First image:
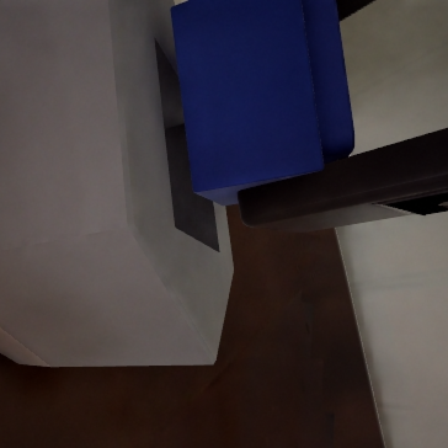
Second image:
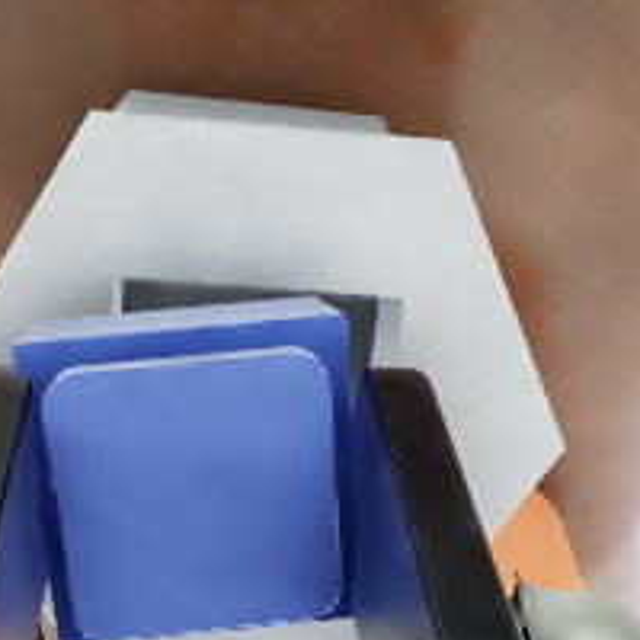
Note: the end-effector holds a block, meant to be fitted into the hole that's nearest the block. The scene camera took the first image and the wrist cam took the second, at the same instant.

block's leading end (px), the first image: (199, 123)
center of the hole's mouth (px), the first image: (191, 160)
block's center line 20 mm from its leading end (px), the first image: (311, 95)
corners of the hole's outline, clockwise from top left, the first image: (154, 35), (202, 117), (219, 252), (174, 227)
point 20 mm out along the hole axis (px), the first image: (300, 133)
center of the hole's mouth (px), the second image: (248, 430)
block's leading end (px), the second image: (192, 441)
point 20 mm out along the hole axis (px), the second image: (259, 482)
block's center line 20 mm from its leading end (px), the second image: (196, 491)
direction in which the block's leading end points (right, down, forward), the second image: [-0.07, -0.28, 0.96]
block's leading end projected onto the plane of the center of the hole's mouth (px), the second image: (193, 435)
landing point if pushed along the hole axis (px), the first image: (186, 127)
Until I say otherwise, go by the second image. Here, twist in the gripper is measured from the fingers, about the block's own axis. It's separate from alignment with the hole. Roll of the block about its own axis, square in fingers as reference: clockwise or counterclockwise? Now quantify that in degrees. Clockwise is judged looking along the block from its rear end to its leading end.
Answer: counterclockwise, 6.8°
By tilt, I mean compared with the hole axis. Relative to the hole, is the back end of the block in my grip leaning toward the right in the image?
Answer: Yes
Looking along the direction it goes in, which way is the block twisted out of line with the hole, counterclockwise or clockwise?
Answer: It's twisted 9.0° counterclockwise out of line.
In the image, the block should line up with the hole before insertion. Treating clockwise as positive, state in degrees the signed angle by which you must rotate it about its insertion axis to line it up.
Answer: +9.0°
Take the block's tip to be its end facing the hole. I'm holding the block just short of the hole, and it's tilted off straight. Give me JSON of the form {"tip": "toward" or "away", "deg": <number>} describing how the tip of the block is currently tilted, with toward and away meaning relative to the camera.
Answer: {"tip": "away", "deg": 1.7}
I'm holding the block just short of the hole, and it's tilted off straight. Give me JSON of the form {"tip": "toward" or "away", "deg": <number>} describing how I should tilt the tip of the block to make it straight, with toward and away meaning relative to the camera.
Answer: {"tip": "toward", "deg": 1.7}
